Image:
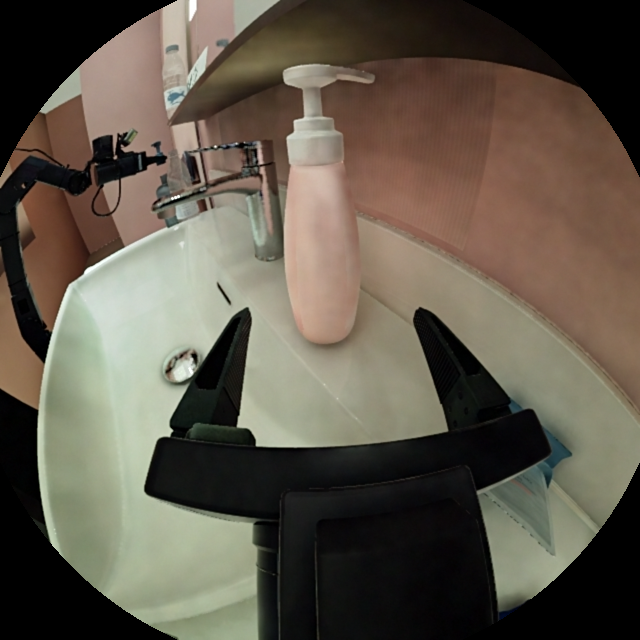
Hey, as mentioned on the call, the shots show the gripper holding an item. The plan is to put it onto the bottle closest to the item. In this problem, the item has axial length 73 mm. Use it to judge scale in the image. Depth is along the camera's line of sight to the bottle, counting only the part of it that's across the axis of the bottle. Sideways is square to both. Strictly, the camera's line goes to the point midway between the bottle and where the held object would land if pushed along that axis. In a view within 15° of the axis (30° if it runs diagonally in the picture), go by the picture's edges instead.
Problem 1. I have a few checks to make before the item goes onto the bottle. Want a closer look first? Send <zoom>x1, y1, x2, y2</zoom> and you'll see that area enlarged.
<zoom>120, 100, 220, 200</zoom>
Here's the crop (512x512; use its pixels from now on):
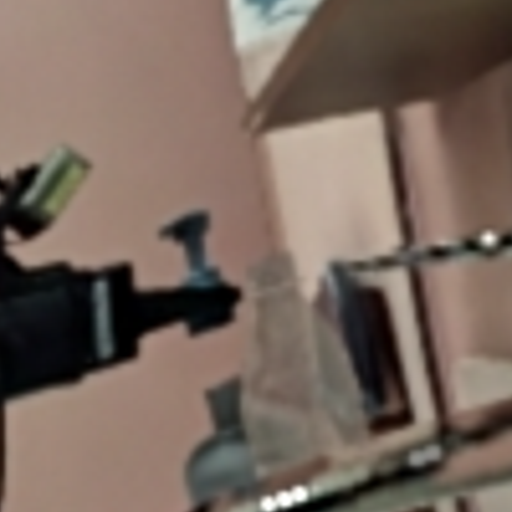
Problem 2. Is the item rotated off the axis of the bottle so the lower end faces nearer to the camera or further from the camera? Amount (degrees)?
0 degrees
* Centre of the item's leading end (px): (212, 330)
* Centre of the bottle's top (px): (222, 382)
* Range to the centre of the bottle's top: 77.7 cm
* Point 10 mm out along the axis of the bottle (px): (218, 366)
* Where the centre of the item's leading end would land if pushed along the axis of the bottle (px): (225, 381)
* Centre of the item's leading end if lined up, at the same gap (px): (210, 331)
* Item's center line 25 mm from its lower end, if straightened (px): (203, 289)
